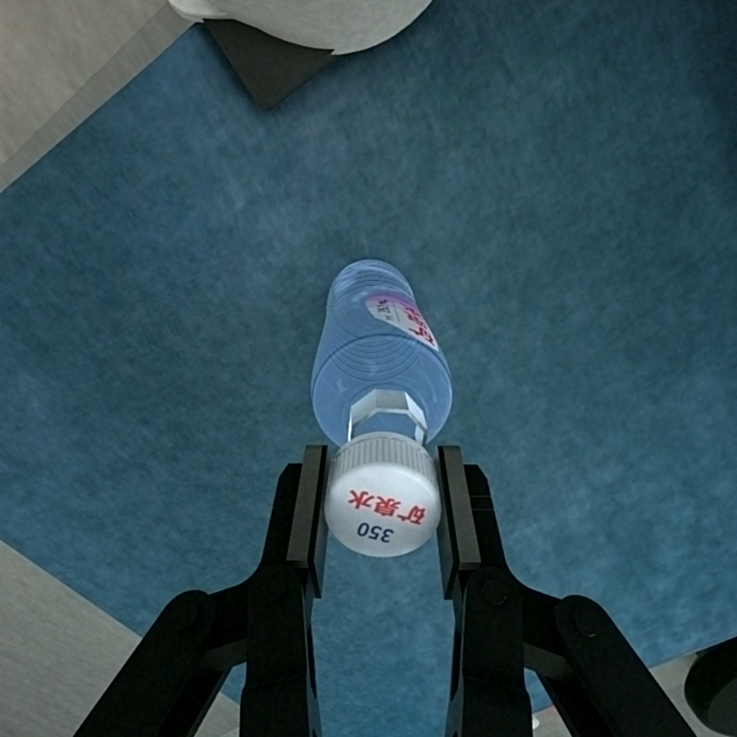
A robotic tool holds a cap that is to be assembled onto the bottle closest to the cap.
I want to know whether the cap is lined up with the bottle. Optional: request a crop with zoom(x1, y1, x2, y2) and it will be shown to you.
zoom(260, 350, 450, 540)
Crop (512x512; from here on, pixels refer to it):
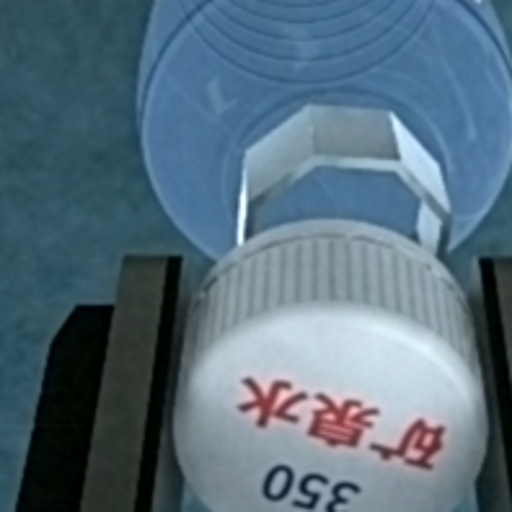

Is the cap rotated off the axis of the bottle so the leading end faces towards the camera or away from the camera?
Away

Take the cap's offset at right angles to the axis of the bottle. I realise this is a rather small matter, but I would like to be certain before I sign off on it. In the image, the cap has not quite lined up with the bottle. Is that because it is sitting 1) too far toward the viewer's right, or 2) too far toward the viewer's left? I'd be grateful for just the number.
2

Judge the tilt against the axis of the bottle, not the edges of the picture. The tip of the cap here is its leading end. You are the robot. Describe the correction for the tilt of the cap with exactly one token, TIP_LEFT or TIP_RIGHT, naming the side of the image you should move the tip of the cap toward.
TIP_LEFT

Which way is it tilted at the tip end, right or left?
right

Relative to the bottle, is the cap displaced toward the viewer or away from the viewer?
Away from the viewer

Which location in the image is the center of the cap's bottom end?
(329, 341)

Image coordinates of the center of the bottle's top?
(344, 247)

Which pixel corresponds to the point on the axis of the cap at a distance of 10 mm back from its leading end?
(329, 399)

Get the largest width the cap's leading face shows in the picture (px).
288

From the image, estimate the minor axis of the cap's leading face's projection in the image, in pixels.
237

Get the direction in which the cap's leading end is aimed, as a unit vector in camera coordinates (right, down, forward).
[0.02, -0.39, 0.92]

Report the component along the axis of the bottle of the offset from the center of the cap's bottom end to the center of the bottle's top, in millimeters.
14

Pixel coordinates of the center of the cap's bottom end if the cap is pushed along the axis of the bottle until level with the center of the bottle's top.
(322, 271)

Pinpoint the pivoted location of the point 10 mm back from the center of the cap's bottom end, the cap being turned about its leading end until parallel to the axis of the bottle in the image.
(334, 400)

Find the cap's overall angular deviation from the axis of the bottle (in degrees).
3
